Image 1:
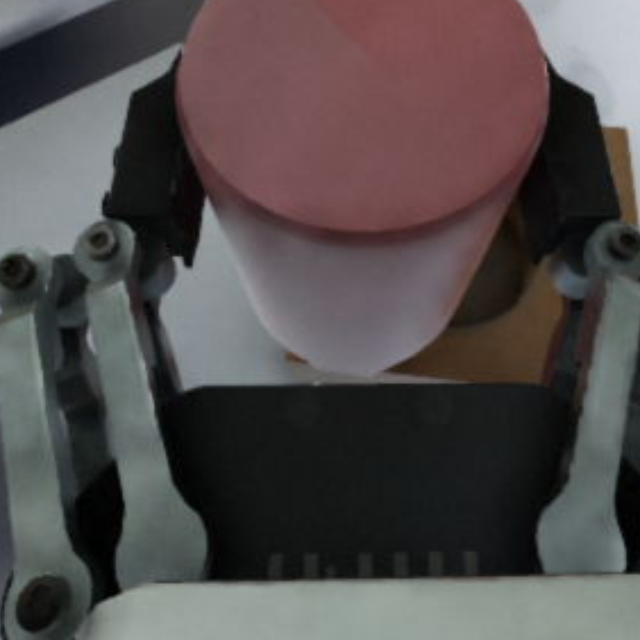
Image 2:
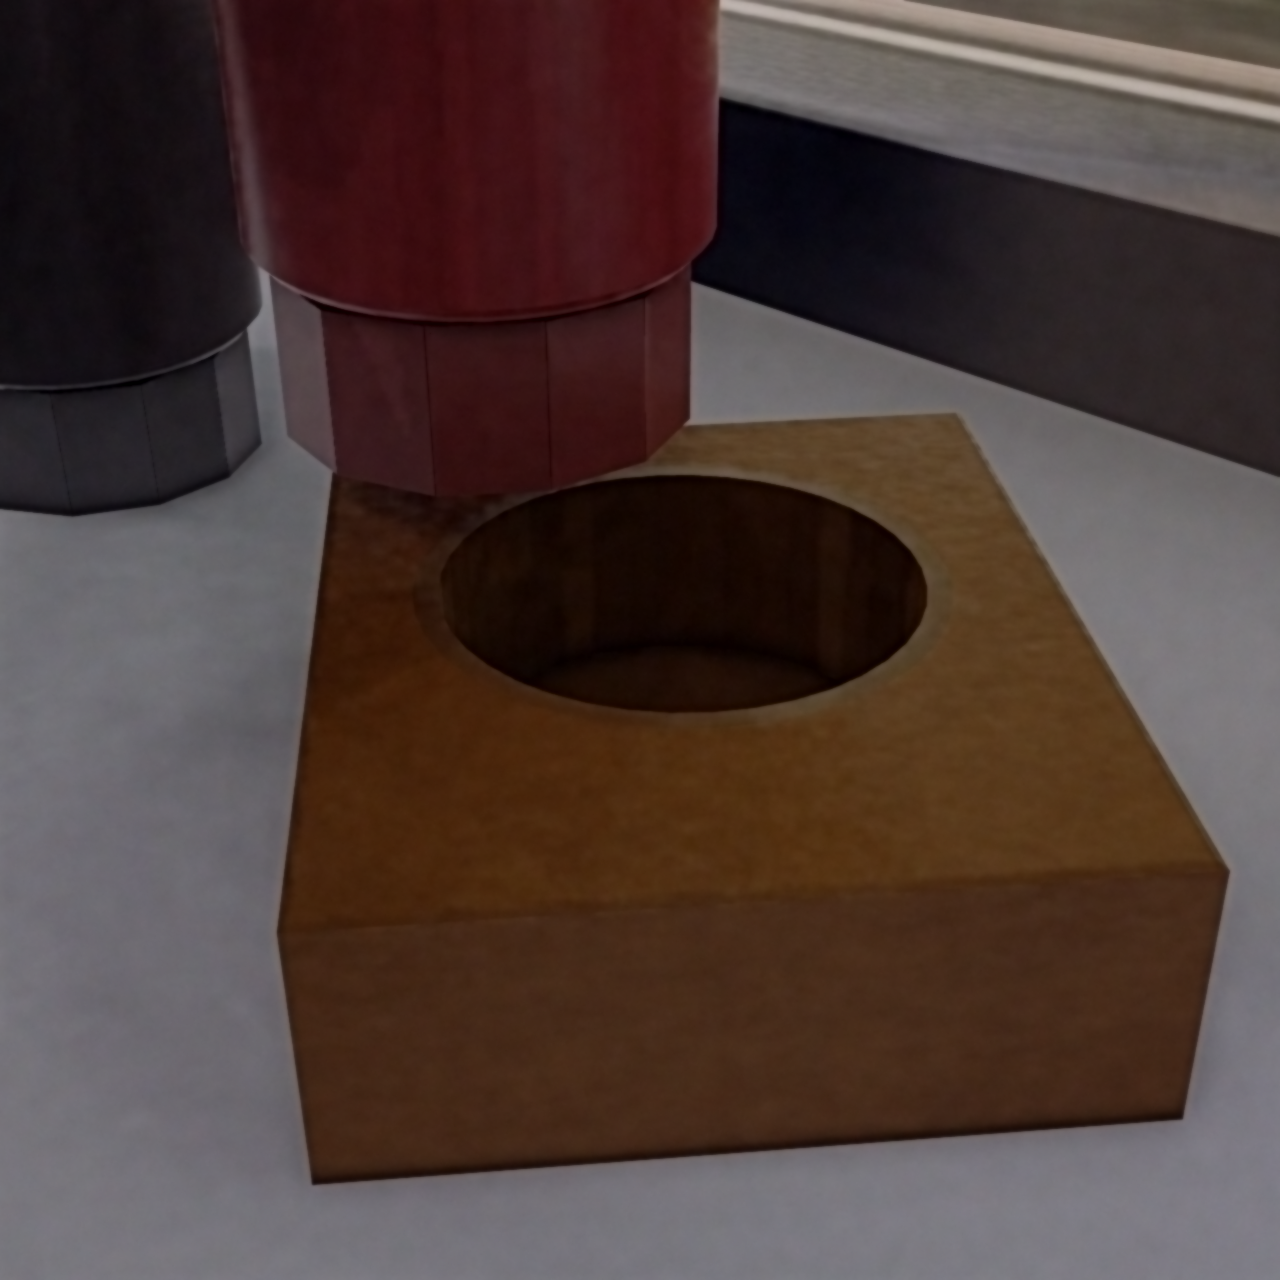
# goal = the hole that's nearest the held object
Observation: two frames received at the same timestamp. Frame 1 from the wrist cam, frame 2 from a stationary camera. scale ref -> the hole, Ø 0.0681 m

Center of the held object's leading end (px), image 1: (354, 279)
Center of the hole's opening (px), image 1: (450, 231)
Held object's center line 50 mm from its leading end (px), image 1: (356, 225)
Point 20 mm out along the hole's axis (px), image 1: (456, 211)
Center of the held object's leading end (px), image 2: (489, 405)
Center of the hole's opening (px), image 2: (681, 580)
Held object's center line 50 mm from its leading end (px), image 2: (471, 67)
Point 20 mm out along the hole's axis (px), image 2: (681, 449)
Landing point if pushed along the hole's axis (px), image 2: (493, 487)
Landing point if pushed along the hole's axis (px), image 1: (354, 291)
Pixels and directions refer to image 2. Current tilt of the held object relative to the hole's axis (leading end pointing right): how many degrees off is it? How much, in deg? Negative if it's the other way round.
-0.3
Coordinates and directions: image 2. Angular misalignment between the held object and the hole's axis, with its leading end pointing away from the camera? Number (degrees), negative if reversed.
0.7
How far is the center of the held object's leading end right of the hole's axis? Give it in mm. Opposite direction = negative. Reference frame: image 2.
-27.1
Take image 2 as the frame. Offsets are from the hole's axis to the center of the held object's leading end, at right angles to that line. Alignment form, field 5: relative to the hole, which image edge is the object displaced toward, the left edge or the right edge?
Left edge
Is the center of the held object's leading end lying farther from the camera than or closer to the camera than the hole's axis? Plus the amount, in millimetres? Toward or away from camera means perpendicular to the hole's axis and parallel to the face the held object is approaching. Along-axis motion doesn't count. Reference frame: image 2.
Farther, 31.4 mm
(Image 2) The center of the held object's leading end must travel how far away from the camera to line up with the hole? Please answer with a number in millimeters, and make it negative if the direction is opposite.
-31.4
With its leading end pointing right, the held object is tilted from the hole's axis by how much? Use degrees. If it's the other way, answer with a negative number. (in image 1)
-0.7
